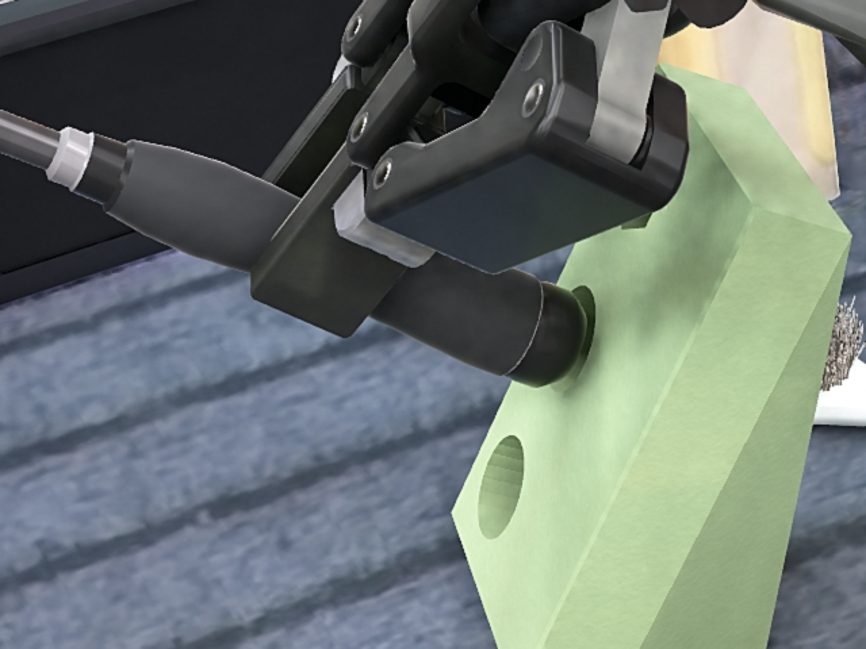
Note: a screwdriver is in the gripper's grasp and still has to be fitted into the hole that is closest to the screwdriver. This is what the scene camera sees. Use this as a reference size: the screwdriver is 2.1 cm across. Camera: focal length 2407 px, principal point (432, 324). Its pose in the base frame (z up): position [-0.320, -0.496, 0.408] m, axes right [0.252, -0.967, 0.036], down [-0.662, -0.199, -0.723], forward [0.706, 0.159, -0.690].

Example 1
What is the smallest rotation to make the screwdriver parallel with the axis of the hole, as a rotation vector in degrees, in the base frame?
[-4, -3, 3]

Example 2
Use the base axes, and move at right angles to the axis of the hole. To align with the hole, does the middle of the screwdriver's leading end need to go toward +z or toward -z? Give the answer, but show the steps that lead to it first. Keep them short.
Move toward the bottom of the picture ≈ -1.5 mm, along [-0.70, 0.06, -0.71]
Move further from the camera ≈ 6.2 mm, along [0.65, 0.48, -0.59]
z: -1.5 × -0.71 + 6.2 × -0.59 = -2.6 mm
Final answer: -z

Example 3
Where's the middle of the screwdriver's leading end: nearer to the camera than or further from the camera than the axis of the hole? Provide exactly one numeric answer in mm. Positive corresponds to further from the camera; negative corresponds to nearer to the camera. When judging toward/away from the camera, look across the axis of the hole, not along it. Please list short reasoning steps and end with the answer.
Leading end at (572, 347), hole at (570, 338)
Gap along the axis ≈ 1.7 mm
Pushed straight in, it lands at (580, 349)
Its miss has a component of 12.1 px nearer to the camera
Scale that way ≈ 1.95 px/mm
Offset = 12.1 / 1.95 = 6.2 mm
Final answer: -6.2

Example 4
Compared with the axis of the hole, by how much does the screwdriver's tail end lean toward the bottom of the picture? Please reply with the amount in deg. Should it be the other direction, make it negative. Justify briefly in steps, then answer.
Leading end at (572, 347)
50 mm back along its center line: (349, 263)
If it were straight, that would be at (341, 285)
The difference has a component of 24.3 px toward the top of the picture
At about 5.2 px/mm, that's 24.3 / 5.2 = 4.7 mm
Its tail end leans asin(4.7 / 50) = 5° that way, so its leading end points toward the bottom of the picture
Final answer: -5

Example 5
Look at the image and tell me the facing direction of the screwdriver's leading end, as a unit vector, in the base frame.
[0.25, -0.86, -0.45]

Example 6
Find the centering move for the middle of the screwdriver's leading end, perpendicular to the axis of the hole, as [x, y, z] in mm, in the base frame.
[5.1, 2.9, -2.6]

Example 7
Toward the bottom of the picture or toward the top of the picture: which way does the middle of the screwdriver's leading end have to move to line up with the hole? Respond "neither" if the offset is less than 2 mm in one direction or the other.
neither

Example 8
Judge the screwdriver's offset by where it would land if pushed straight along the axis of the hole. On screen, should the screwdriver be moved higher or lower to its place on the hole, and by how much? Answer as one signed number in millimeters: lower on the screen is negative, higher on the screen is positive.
+1.5 mm

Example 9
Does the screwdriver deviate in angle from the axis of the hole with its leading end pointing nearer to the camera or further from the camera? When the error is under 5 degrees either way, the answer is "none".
none

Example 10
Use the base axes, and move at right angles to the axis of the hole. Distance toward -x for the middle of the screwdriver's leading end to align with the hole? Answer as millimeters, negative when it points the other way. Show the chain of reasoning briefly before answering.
Move toward the bottom of the picture ≈ -1.5 mm, along [-0.70, 0.06, -0.71]
Move further from the camera ≈ 6.2 mm, along [0.65, 0.48, -0.59]
x: -1.5 × -0.7 + 6.2 × 0.65 = 5.1 mm
Final answer: -5.1

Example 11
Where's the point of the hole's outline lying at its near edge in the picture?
(591, 344)

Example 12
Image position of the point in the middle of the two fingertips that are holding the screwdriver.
(294, 262)

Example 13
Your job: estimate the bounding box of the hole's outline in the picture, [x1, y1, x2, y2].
[545, 285, 595, 392]

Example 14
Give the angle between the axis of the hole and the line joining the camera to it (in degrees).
67 degrees
